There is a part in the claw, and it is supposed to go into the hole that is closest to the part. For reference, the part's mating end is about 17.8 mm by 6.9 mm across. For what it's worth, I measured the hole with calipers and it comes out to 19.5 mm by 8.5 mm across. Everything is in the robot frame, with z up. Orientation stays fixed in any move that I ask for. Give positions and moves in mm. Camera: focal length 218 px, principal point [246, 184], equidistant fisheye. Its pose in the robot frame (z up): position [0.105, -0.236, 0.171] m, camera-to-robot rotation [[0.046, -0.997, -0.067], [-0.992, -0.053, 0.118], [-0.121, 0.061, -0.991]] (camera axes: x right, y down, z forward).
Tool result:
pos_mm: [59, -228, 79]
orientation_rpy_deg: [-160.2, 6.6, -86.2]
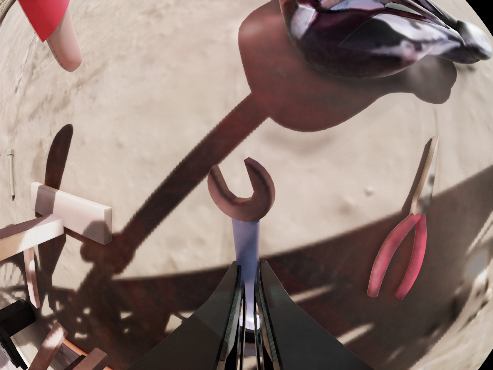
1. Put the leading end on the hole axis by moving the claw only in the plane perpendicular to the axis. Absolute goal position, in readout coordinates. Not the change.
[57, -229, 83]
